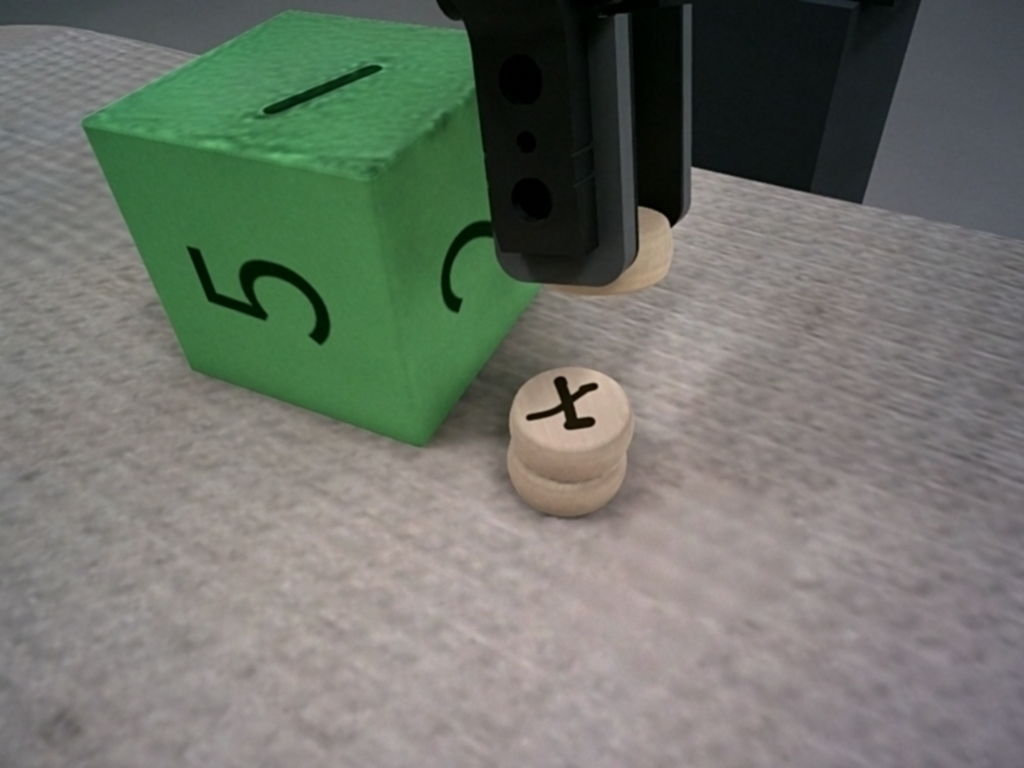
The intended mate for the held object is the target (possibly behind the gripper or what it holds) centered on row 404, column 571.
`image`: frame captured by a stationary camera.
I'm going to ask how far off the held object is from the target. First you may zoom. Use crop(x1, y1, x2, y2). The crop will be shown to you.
crop(390, 130, 780, 520)
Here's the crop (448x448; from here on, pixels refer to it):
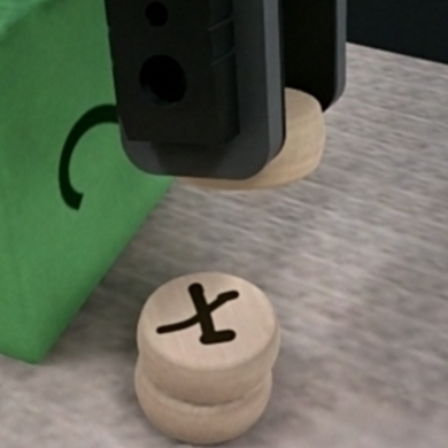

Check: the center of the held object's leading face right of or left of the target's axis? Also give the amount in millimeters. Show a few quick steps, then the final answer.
Lower end at (242, 167), target at (208, 314)
Gap along the axis ≈ 26.5 mm
Pushed straight on, it lands at (239, 290)
Its miss has a component of 30.6 px right
Scale that way ≈ 5.78 px/mm
Offset = 30.6 / 5.78 = 5.3 mm
So: Right, 5.3 mm

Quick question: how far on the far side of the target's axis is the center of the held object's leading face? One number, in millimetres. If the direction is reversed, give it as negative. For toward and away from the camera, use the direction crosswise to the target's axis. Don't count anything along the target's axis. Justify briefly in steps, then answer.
Lower end at (242, 167), target at (208, 314)
Gap along the axis ≈ 26.5 mm
Pushed straight on, it lands at (239, 290)
Its miss has a component of 24.7 px away from the camera
Scale that way ≈ 4.03 px/mm
Offset = 24.7 / 4.03 = 6.1 mm
So: 6.1

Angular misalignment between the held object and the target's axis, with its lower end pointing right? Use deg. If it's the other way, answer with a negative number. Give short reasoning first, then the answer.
Lower end at (242, 167)
10 mm back along its center line: (241, 103)
If it were straight, that would be at (244, 111)
The difference has a component of 2.4 px left
At about 6.76 px/mm, that's 2.4 / 6.76 = 0.4 mm
Its top leans asin(0.4 / 10) = 2° that way, so its lower end points right
So: 2

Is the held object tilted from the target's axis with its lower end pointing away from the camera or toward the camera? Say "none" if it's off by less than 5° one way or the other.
Toward
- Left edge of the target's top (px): (139, 313)
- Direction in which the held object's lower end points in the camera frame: [0.07, 0.89, 0.45]
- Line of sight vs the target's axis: 45°
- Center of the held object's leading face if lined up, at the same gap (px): (207, 190)
